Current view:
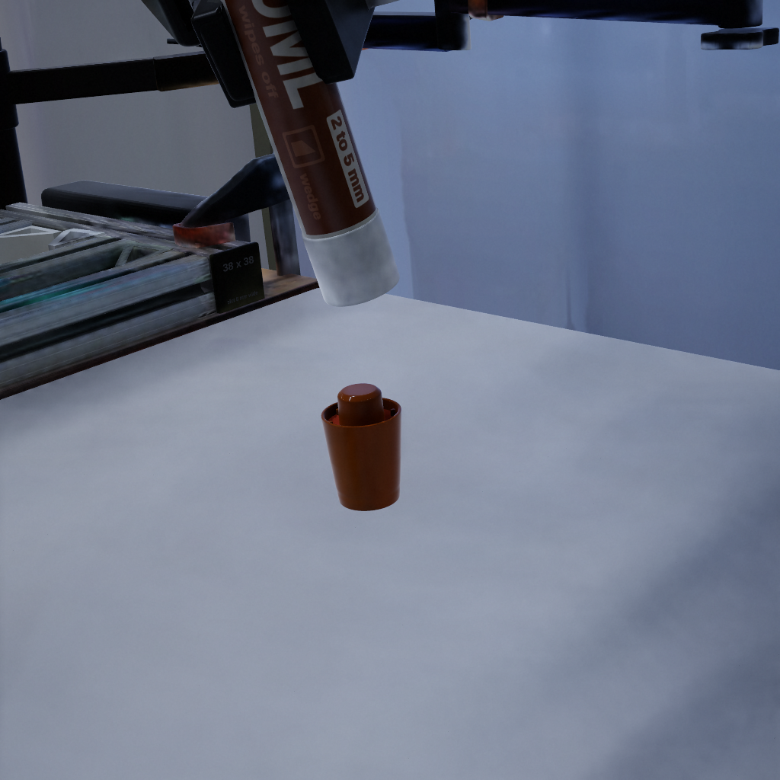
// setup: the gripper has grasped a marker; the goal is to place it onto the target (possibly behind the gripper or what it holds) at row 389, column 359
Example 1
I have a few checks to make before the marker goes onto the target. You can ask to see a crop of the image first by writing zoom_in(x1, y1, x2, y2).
zoom_in(180, 110, 510, 440)
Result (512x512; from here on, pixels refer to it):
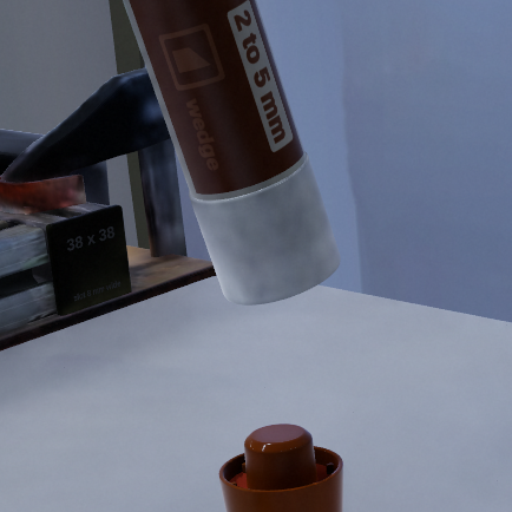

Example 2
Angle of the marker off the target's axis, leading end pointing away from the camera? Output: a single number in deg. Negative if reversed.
6

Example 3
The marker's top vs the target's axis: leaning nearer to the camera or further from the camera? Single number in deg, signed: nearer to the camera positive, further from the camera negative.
6

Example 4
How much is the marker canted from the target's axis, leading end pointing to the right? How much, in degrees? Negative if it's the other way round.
12

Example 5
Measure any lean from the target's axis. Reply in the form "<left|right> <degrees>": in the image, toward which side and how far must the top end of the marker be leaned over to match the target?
right 12

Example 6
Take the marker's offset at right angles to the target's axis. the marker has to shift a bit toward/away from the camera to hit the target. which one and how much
toward, 1.2 mm

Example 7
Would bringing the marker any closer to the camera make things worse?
No
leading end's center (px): (282, 277)
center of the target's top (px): (277, 433)
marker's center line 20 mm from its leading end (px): (240, 151)
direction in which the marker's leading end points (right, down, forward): [0.29, 0.85, 0.44]
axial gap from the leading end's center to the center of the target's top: 23.7 mm
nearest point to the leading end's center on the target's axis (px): (262, 281)
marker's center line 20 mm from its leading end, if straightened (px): (270, 142)
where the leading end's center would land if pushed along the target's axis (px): (296, 428)
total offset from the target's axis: 3.2 mm
